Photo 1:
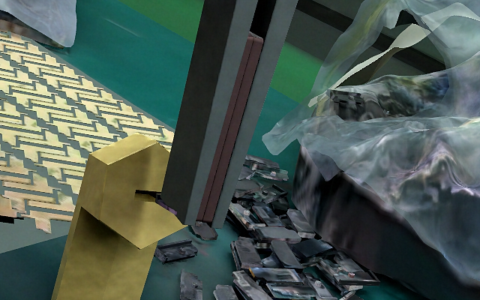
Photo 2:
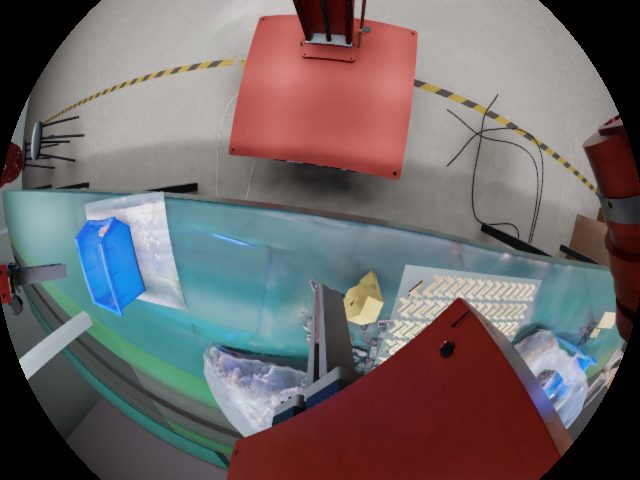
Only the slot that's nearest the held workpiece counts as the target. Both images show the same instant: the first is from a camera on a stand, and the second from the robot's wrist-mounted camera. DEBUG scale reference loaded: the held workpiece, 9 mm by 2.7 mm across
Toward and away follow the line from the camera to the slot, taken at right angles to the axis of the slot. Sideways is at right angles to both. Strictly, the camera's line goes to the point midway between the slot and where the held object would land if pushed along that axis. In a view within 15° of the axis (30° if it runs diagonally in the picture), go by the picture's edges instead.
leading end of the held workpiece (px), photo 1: (169, 198)
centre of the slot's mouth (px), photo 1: (149, 196)
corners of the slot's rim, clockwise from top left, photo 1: (135, 189), (164, 192), (162, 202), (133, 200)
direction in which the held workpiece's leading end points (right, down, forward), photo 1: [-0.43, -0.16, 0.89]
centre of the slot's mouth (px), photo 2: (353, 301)
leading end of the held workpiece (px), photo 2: (341, 299)
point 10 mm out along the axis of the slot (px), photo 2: (345, 297)
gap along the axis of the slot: 14.3 mm
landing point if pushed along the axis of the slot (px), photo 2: (354, 304)
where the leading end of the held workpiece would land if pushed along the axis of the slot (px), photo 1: (152, 188)
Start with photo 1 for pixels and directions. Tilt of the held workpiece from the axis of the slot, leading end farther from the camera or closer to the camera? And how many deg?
0.9° farther
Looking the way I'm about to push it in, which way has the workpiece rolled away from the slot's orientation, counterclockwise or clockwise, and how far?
Counterclockwise, 4.5°.
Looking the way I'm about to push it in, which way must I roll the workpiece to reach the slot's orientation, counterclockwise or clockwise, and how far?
Clockwise, 4.5°.
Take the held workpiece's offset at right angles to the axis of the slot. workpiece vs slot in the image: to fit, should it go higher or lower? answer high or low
low
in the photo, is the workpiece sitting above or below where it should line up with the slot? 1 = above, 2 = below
1
